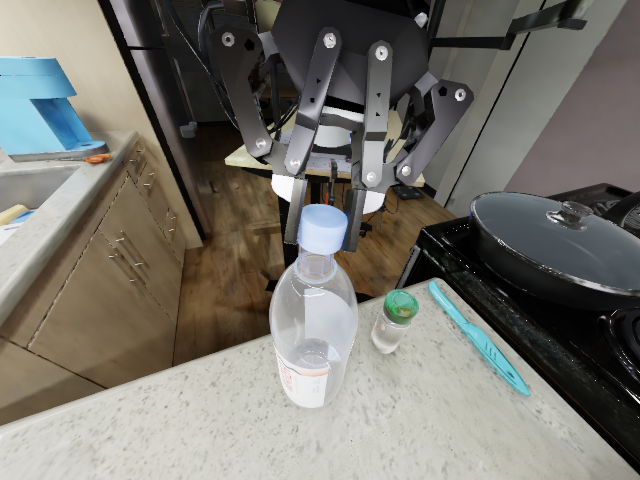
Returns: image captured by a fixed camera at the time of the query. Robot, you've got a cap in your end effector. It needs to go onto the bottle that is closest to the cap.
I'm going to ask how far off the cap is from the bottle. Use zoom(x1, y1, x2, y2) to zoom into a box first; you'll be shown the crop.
zoom(280, 180, 380, 280)
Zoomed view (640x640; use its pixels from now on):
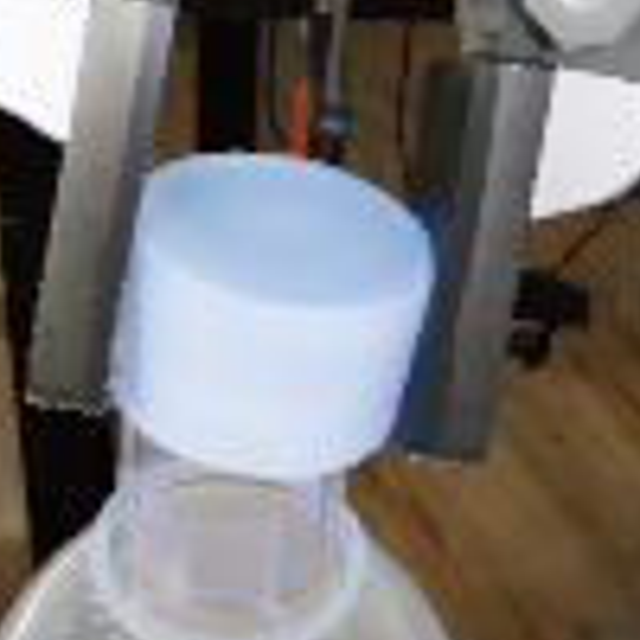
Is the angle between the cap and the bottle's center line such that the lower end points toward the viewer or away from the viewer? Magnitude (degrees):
toward, 5 deg
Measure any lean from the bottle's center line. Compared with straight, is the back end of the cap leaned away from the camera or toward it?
Away from the camera
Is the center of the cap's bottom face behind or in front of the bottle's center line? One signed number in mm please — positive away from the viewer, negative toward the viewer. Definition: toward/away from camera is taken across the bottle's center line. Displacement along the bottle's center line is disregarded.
+2.0
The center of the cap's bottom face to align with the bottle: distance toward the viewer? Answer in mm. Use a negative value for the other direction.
+2.0
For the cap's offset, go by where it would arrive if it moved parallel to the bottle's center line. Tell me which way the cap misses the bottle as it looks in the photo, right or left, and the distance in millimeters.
Right, 1.7 millimeters
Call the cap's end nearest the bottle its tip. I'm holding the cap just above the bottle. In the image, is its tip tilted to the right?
No
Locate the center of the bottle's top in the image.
[232, 435]
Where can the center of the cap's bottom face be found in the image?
[251, 381]
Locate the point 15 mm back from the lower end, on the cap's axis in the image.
[278, 255]
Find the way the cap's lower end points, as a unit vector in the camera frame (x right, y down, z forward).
[-0.17, 0.79, 0.58]
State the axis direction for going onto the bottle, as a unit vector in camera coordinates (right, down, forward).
[-0.04, 0.75, 0.66]
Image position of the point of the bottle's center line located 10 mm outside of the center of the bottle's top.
[234, 361]
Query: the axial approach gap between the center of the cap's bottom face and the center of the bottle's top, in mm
5.9 mm
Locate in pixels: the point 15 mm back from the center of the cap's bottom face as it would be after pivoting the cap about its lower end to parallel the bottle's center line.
[256, 261]
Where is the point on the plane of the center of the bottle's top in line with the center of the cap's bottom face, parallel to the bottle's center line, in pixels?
[249, 423]
